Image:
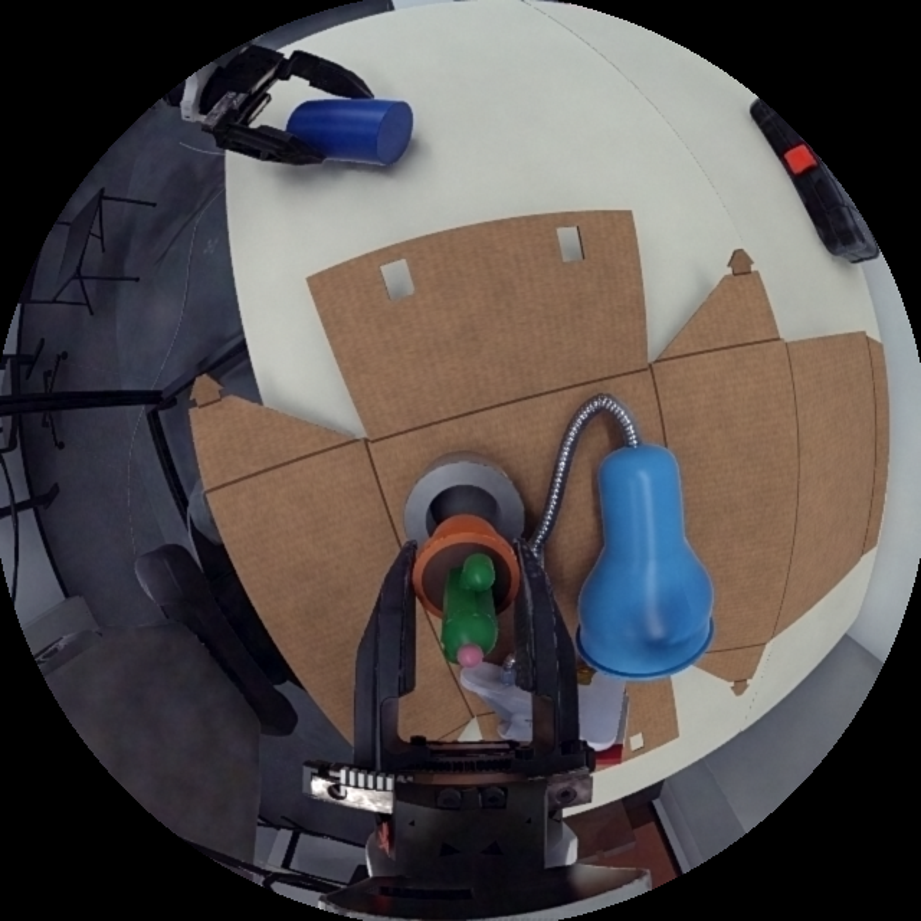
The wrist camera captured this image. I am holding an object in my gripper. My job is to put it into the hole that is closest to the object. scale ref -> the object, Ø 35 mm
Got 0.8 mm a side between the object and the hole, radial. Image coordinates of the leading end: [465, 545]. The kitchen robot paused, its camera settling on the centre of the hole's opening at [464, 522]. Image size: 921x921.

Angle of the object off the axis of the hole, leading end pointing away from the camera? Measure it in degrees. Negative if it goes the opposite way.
-0.7

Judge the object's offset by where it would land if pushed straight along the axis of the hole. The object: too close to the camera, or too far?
Too far

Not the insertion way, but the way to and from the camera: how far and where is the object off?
1.6 mm too far from the camera
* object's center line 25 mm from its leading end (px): [466, 576]
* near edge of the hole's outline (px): [462, 484]
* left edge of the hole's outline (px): [425, 523]
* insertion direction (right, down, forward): [0.00, -0.15, 0.99]
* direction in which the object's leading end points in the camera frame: [-0.01, -0.17, 0.99]
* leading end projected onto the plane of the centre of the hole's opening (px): [464, 525]
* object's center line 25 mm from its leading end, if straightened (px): [466, 575]
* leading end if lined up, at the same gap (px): [464, 542]
